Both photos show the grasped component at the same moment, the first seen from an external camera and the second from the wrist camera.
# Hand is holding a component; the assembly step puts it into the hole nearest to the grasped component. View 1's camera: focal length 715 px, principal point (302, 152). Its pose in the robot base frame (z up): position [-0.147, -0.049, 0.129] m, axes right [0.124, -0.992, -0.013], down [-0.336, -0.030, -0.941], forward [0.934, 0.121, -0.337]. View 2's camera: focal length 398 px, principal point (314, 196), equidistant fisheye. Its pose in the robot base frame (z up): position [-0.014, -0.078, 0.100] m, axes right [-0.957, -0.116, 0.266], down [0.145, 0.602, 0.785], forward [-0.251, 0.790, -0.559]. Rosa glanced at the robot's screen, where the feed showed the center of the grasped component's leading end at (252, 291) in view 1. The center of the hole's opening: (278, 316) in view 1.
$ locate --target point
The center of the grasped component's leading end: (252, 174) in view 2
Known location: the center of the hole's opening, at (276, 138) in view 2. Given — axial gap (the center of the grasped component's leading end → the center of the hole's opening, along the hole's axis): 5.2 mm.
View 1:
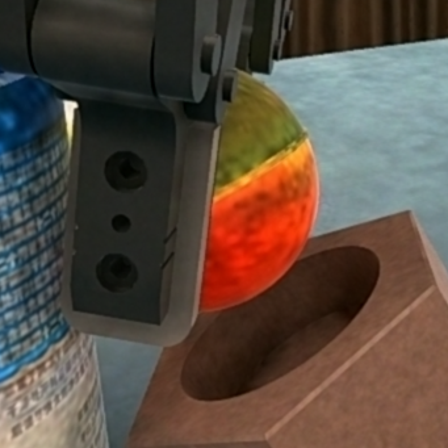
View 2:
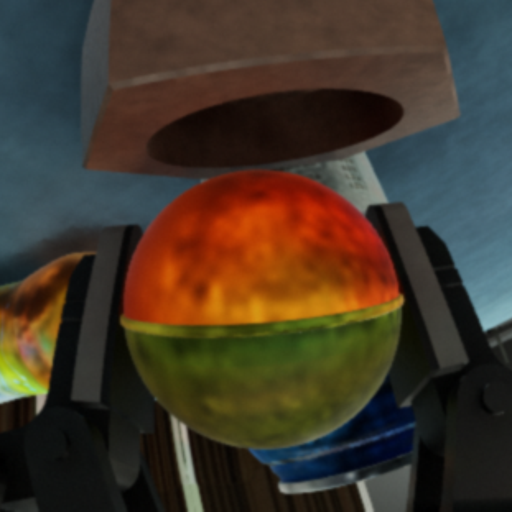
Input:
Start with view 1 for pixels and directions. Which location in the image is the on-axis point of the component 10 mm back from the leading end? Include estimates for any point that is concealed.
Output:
(229, 249)
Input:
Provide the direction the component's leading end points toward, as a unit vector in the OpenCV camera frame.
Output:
[0.44, 0.88, 0.15]
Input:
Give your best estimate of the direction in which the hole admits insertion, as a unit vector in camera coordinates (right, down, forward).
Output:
[0.51, 0.83, 0.22]
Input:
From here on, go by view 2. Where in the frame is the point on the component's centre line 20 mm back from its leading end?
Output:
(259, 283)
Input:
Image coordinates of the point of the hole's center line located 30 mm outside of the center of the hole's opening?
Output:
(302, 305)
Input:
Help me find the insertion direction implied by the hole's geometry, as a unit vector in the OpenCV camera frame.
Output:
[-0.16, -0.98, 0.09]
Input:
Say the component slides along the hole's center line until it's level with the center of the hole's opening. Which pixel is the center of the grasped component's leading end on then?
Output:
(248, 146)
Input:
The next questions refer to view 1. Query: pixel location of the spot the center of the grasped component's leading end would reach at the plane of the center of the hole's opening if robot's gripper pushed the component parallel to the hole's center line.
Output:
(265, 311)
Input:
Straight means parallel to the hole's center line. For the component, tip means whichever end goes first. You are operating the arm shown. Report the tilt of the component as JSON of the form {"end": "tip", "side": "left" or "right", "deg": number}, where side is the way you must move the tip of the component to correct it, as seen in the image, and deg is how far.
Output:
{"end": "tip", "side": "right", "deg": 5}
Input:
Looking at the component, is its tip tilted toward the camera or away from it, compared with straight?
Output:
toward
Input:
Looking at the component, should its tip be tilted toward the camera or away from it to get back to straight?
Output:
away
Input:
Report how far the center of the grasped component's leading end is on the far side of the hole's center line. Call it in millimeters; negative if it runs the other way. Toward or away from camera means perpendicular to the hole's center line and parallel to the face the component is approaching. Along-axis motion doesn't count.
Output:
6.0
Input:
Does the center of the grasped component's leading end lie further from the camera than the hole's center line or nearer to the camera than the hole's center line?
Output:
Further
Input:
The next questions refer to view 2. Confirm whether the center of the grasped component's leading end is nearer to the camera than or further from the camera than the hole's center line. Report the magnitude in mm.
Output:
3.5 mm further
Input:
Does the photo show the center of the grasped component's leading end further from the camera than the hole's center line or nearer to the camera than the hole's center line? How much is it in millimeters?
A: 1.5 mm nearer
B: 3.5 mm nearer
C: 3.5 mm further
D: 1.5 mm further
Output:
C
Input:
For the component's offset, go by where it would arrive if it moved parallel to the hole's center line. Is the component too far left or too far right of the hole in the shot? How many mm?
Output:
Left, 5.2 mm
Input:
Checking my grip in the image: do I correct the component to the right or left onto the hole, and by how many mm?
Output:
Right, 5.2 mm
